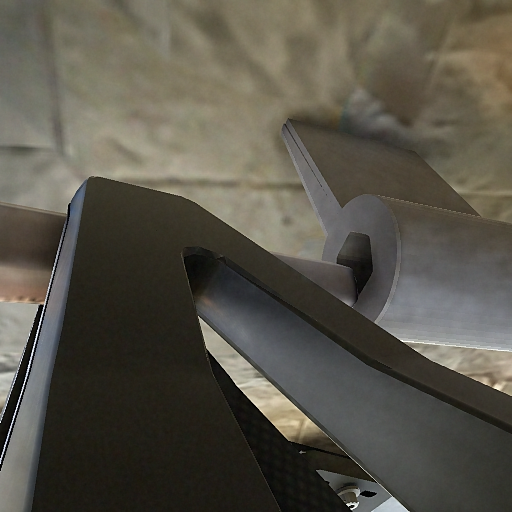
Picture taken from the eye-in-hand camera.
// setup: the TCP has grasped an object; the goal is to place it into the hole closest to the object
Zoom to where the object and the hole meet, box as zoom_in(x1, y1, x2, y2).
zoom_in(240, 170, 470, 400)
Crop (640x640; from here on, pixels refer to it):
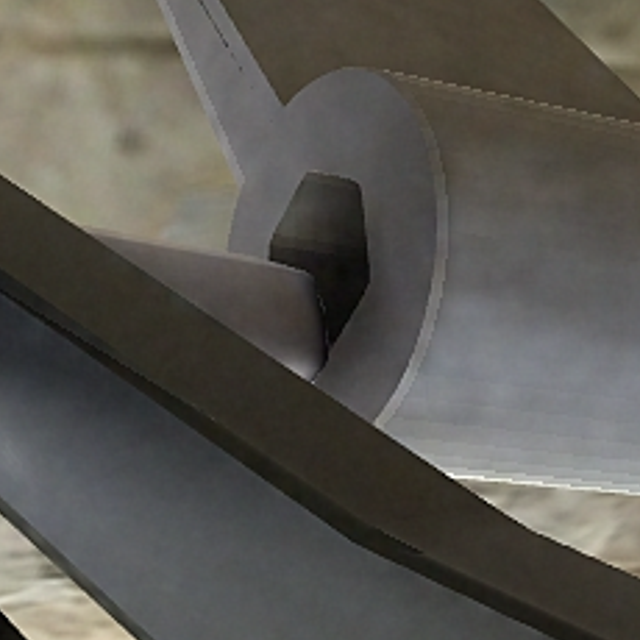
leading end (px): (269, 337)
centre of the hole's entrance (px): (315, 262)
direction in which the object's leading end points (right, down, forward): [0.73, 0.12, 0.67]
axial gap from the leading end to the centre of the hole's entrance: 3.8 mm
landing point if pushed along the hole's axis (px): (319, 343)

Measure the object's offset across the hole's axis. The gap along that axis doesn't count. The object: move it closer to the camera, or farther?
Farther

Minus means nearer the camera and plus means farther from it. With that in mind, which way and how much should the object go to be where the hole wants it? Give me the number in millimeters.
+2.0 mm

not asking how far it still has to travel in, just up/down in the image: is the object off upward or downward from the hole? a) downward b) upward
a

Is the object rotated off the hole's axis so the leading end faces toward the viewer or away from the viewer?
away

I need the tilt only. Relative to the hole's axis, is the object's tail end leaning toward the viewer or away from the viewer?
toward
